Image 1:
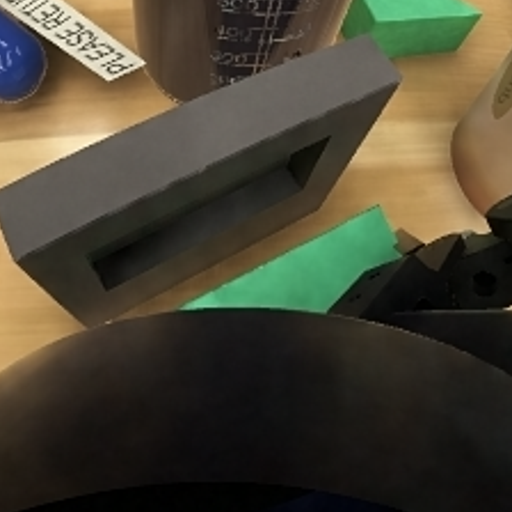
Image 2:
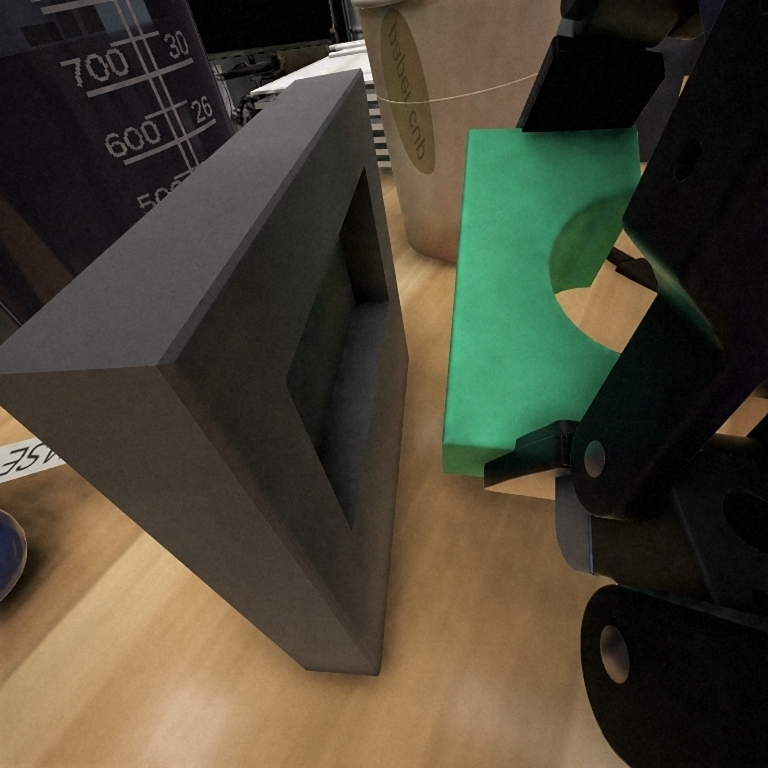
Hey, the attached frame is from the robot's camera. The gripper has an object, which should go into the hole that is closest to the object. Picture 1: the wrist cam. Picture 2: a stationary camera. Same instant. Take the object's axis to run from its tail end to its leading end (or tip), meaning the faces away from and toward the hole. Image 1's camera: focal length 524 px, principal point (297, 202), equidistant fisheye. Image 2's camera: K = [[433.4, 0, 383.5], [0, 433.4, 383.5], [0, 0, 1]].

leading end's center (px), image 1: (272, 265)
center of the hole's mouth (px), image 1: (211, 217)
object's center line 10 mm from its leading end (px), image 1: (286, 293)
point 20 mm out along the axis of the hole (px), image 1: (244, 273)
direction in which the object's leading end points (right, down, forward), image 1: [-0.45, -0.88, 0.17]
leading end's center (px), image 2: (454, 308)
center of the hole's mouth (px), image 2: (359, 323)
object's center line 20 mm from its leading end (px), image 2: (542, 312)
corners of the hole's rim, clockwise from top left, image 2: (364, 164), (389, 300), (352, 532), (284, 381)
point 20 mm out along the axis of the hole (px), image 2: (449, 317)
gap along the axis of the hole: 21.1 mm
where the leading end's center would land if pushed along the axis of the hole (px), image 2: (369, 315)
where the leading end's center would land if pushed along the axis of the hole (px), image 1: (238, 209)

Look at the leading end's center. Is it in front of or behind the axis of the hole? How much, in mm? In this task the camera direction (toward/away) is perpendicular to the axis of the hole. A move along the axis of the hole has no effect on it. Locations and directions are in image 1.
7.6 mm behind

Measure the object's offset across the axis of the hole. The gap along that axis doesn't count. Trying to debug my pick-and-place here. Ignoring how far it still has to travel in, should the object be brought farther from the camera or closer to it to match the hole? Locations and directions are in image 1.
Closer

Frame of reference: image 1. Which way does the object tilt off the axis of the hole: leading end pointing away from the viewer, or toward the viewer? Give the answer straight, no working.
toward

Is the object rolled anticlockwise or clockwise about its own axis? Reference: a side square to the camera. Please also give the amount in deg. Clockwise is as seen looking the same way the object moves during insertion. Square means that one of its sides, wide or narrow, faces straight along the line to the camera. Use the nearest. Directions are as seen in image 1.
9.5° anticlockwise

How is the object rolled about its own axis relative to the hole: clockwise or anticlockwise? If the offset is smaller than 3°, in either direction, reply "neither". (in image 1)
anticlockwise

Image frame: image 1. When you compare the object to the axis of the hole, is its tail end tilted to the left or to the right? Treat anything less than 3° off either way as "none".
left

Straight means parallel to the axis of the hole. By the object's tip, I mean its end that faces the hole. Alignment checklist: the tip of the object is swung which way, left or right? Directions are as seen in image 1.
right
